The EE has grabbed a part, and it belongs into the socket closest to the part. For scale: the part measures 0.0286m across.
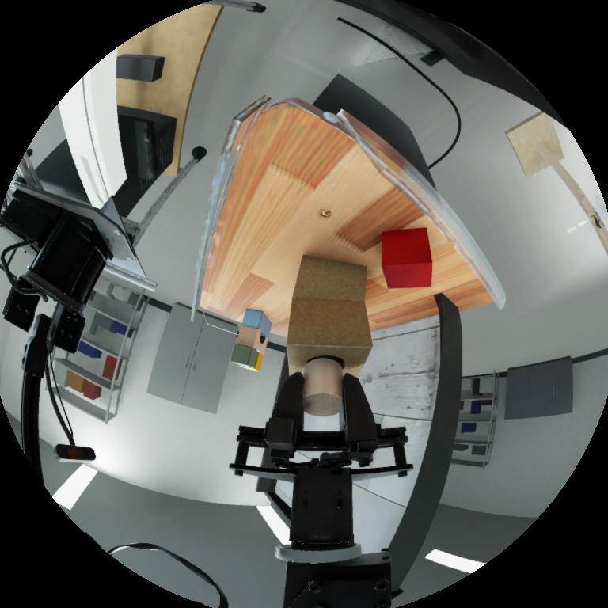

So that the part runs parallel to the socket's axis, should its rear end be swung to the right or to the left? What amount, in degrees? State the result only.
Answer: 1 deg left
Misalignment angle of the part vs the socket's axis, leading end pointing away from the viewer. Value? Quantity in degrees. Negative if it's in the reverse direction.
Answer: +15
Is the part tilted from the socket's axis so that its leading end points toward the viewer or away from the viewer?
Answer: away
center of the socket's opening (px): (325, 365)
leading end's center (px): (322, 371)
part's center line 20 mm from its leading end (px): (322, 393)
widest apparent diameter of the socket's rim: 41 px
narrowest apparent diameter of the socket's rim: 19 px
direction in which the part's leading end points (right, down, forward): [0.06, -0.51, 0.86]
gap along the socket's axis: 3.7 mm
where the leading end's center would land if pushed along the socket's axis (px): (322, 367)
